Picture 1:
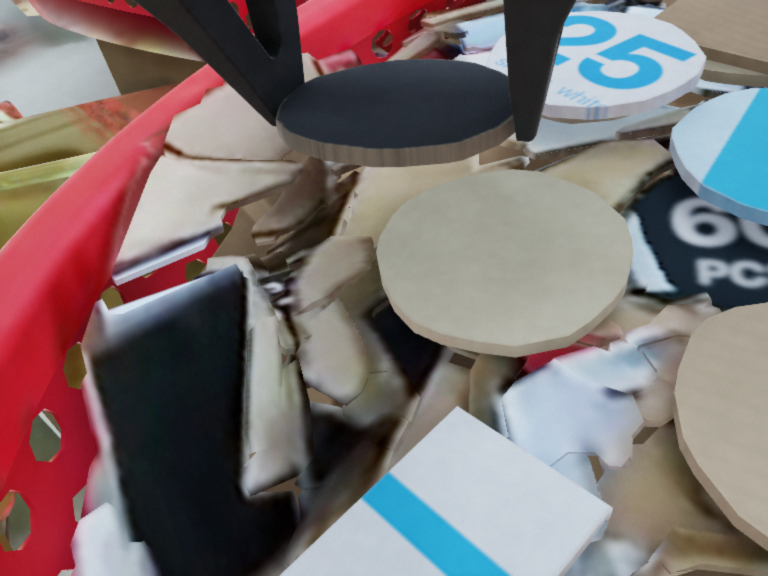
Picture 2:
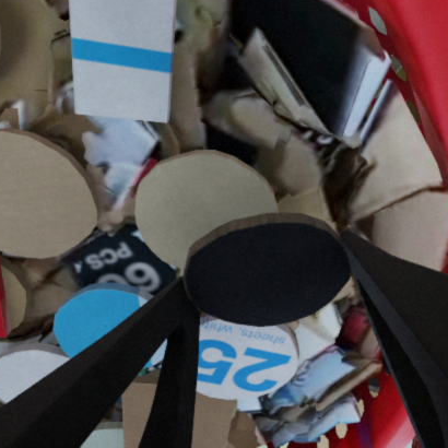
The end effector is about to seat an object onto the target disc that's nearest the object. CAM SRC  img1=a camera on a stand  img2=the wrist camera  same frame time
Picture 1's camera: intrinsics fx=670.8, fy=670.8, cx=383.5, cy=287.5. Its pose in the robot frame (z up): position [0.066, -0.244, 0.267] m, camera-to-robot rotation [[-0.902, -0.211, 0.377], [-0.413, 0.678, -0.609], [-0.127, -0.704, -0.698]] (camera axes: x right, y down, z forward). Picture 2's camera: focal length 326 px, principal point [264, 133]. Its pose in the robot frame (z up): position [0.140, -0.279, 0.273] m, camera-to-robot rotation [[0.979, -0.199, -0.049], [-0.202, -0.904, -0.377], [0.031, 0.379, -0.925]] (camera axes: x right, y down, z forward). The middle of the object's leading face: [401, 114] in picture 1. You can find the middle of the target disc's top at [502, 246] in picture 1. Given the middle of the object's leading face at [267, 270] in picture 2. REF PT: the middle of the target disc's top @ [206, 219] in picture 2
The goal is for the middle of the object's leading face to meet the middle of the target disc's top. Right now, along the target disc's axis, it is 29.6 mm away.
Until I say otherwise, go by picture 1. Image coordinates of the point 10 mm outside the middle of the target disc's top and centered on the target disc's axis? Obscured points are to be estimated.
[501, 212]
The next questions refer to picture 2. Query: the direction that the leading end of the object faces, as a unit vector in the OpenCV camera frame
[-0.08, -0.51, 0.85]
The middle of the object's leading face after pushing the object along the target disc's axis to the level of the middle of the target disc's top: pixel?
[264, 215]
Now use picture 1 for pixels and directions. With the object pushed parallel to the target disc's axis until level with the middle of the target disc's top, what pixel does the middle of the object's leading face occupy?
[414, 218]
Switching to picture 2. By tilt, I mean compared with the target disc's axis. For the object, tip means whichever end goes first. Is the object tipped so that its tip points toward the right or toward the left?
Its tip points toward the left.
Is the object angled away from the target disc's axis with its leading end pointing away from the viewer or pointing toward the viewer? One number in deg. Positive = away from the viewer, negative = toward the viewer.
-8
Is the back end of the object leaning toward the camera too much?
No
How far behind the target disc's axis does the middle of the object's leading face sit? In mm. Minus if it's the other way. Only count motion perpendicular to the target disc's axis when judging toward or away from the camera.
-4
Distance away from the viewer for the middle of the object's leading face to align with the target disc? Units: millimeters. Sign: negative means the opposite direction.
+4
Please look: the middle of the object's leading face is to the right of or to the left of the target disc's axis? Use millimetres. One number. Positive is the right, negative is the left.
+24
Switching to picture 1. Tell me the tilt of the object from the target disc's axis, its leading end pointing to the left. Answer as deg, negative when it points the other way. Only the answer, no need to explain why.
+2
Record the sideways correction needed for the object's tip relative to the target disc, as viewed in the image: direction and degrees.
Right, 2°
